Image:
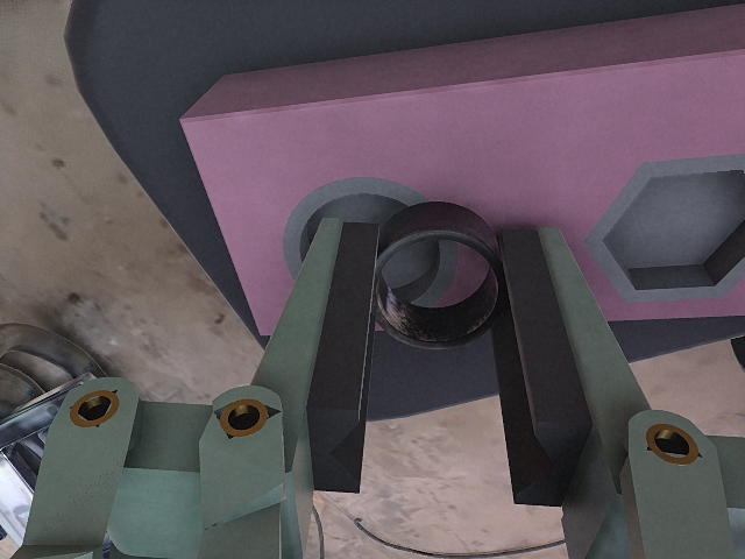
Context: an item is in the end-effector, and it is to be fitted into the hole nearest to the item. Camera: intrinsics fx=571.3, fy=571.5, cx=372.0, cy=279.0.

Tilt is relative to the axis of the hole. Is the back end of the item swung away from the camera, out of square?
No

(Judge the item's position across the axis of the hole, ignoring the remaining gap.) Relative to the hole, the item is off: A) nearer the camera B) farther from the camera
A

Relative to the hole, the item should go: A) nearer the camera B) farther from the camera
B

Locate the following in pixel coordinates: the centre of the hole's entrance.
(369, 256)

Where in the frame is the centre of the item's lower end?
(434, 261)

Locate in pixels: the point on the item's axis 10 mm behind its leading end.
(435, 283)

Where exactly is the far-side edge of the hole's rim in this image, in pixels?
(363, 309)

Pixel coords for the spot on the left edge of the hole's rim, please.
(299, 246)

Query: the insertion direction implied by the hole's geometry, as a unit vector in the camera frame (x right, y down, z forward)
[0.12, -0.60, 0.79]

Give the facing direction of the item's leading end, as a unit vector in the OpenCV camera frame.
[0.06, -0.50, 0.87]

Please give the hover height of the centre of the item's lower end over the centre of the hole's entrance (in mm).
3

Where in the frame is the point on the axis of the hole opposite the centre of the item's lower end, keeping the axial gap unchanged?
(367, 263)

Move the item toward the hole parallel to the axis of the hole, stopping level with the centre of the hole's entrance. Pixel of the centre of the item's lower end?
(434, 253)
